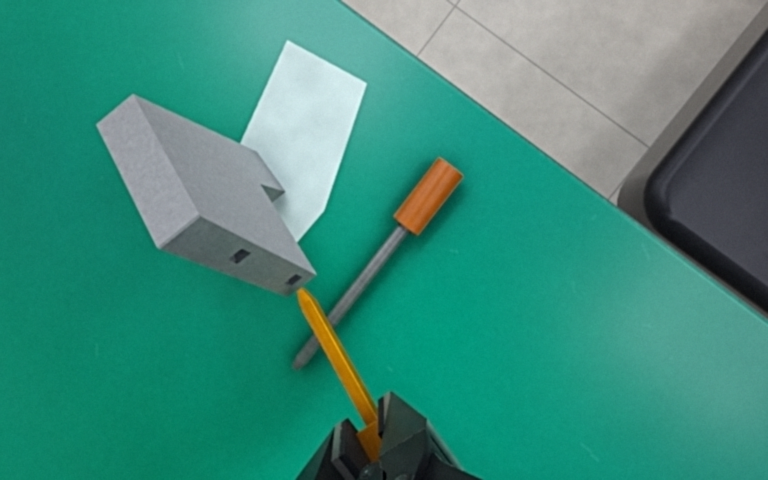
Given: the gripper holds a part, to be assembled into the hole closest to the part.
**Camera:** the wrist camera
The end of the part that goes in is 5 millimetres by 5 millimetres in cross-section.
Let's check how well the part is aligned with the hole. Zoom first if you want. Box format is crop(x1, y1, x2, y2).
crop(240, 220, 370, 350)
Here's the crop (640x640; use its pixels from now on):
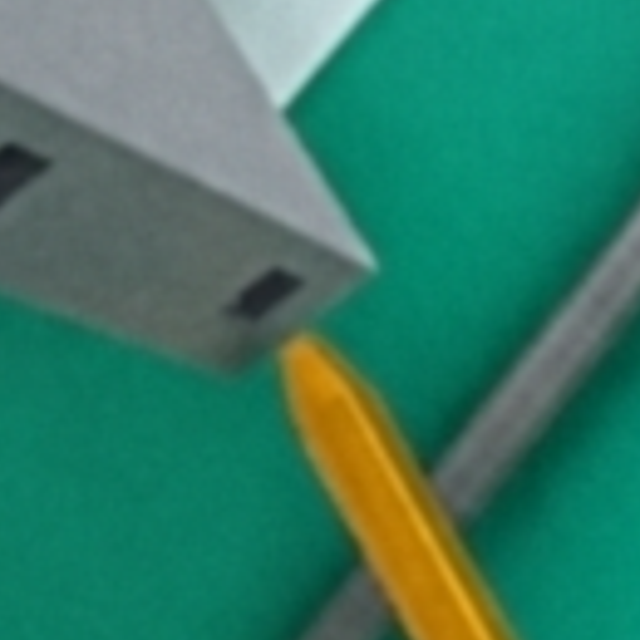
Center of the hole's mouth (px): (262, 296)
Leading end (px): (297, 342)
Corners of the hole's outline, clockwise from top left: (214, 311), (275, 265), (308, 281), (249, 326)
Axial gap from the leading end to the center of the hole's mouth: 4.7 mm
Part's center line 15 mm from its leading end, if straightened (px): (395, 504)
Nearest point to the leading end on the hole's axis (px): (292, 346)
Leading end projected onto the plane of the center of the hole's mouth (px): (267, 292)

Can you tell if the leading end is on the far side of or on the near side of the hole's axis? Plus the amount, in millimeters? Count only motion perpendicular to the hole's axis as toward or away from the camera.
0.1 mm to the near side

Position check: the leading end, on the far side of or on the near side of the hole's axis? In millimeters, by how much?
0.1 mm to the near side

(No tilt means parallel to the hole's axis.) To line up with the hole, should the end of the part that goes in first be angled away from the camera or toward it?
away

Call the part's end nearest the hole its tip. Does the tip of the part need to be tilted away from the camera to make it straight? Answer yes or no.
yes

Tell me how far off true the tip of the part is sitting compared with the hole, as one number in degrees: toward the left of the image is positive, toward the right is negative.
-2°

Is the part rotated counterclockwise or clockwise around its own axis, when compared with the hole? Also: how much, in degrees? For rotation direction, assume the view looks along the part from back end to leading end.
Unclear from this view: probably between 2° clockwise and 32° counterclockwise. A closer look or another angle would help.

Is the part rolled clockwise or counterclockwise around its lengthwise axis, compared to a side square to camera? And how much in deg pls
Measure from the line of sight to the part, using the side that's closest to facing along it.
Can't tell exactly from this view: somewhere between 8° clockwise and 26° counterclockwise. I'd look again from closer, or from another side.

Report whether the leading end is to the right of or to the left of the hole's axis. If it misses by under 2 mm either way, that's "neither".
neither
